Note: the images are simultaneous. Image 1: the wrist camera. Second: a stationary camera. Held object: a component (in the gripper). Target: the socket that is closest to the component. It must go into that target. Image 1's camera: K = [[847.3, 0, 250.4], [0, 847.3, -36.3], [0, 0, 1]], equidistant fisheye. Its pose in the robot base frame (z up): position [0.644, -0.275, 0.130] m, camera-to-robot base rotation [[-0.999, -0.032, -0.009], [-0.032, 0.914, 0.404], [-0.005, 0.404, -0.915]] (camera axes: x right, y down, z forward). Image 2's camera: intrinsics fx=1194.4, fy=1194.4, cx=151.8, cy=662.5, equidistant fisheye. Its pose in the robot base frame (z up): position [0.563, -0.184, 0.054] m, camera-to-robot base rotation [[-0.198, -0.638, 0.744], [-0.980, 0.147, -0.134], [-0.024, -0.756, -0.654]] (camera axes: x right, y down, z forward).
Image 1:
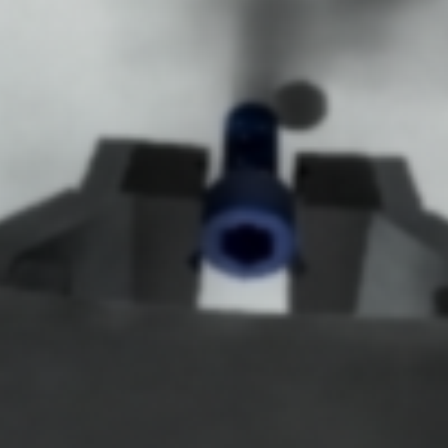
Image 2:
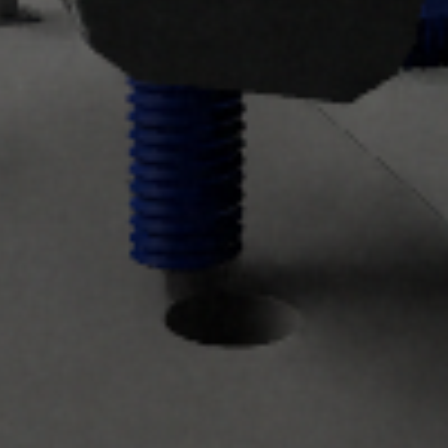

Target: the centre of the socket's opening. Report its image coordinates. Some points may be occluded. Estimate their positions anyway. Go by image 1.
(299, 107)

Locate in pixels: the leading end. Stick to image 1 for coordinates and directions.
(251, 121)

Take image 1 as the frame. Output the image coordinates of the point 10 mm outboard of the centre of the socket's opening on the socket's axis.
(302, 145)

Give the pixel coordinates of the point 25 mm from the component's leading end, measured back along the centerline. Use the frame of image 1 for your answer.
(248, 228)

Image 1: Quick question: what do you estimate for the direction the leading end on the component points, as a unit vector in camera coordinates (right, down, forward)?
[0.02, -0.39, 0.92]

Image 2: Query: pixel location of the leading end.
(186, 252)

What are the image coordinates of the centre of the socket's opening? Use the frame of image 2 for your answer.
(233, 317)

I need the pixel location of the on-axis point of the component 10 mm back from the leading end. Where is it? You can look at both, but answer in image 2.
(186, 119)

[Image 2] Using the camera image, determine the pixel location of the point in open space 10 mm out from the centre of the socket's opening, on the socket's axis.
(234, 177)

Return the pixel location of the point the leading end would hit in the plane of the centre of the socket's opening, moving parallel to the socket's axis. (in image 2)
(186, 279)

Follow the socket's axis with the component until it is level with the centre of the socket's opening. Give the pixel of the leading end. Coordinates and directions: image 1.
(251, 114)

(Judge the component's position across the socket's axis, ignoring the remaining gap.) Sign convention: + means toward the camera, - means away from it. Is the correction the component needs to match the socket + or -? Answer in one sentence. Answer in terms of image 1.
The correction is +.

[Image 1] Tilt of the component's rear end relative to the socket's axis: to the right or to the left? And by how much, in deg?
left, 1°

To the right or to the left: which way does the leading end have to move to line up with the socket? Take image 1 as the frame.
right

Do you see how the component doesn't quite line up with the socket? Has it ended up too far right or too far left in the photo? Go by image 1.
It's ended up too far left.

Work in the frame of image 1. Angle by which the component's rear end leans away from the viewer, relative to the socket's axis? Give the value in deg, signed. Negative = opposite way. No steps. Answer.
-1

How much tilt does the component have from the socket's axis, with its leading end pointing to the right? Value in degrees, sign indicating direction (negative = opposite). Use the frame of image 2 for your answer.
-1

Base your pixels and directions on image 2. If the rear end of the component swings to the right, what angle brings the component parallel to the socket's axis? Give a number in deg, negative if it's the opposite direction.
-1
